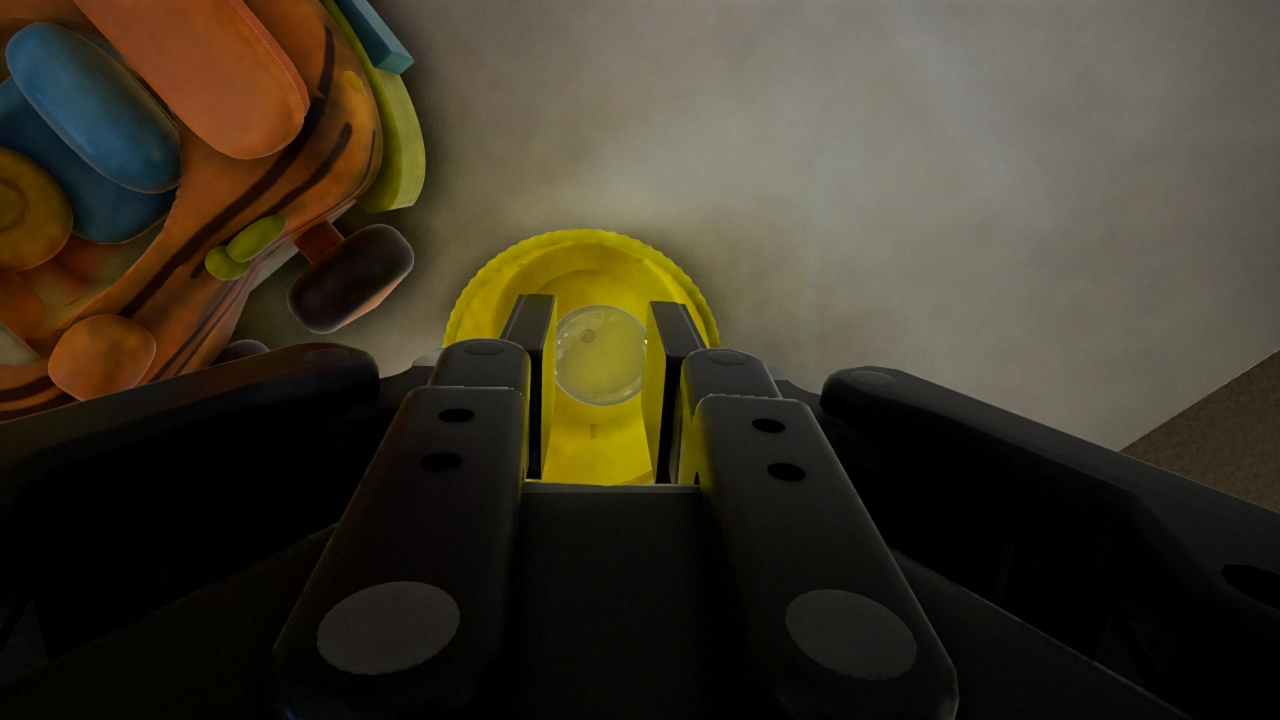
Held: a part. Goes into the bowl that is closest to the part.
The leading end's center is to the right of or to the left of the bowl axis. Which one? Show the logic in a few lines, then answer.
Leading end at (601, 351), bowl at (583, 372)
Gap along the axis ≈ 4.4 mm
Pushed straight in, it lands at (601, 346)
Its miss has a component of 15.6 px to the right
Scale that way ≈ 4.82 px/mm
Offset = 15.6 / 4.82 = 3.2 mm
So: right
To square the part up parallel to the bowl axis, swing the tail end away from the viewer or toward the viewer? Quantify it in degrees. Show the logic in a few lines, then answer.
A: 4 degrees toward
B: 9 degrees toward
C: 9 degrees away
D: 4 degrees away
Leading end at (601, 351)
10 mm back along its center line: (600, 373)
If it were straight, that would be at (600, 365)
The difference has a component of 8.2 px away from the viewer
At about 5.12 px/mm, that's 8.2 / 5.12 = 1.6 mm
Its tail end leans asin(1.6 / 10) = 9° that way, so its leading end points toward the viewer
So: B
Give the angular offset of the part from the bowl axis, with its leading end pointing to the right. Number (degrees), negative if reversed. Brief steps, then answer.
Leading end at (601, 351)
10 mm back along its center line: (600, 373)
If it were straight, that would be at (600, 365)
The difference has a component of 1.3 px to the right
At about 5.34 px/mm, that's 1.3 / 5.34 = 0.2 mm
Its tail end leans asin(0.2 / 10) = 1° that way, so its leading end points to the left
So: -1
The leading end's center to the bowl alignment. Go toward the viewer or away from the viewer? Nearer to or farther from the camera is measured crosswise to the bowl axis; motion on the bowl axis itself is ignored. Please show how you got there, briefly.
Leading end at (601, 351), bowl at (583, 372)
Gap along the axis ≈ 4.4 mm
Pushed straight in, it lands at (601, 346)
Its miss has a component of 27.3 px toward the viewer
Scale that way ≈ 4.63 px/mm
Offset = 27.3 / 4.63 = 5.9 mm
So: away
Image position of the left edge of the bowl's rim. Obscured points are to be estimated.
(452, 360)
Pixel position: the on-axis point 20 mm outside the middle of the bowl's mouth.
(579, 403)
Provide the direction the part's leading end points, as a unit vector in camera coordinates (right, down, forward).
[-0.05, -0.42, 0.91]
